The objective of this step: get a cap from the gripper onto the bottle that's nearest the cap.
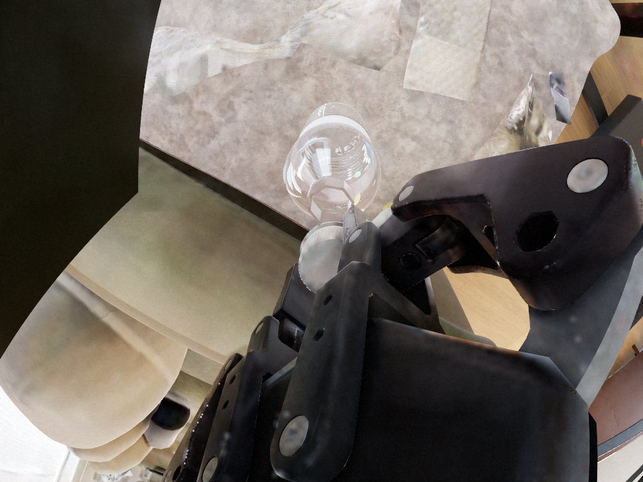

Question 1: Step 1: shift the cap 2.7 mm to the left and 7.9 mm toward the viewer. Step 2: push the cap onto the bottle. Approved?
No. Tilt the cap's rear end 12 degrees away from the viewer, pivoting on its leading end. Then make that move, and push it straight on.

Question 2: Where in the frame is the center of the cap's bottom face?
[334, 254]

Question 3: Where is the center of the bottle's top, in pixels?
[330, 206]

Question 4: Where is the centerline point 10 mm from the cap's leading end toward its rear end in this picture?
[333, 264]

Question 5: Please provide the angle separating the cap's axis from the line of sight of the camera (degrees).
24

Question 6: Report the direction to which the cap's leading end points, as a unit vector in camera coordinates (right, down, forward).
[0.05, -0.37, 0.93]

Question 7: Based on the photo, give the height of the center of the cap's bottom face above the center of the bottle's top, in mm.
30.7

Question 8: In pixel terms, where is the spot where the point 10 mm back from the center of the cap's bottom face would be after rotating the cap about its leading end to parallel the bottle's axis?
[333, 268]

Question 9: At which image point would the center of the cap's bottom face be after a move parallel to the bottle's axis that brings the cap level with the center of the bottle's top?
[335, 219]
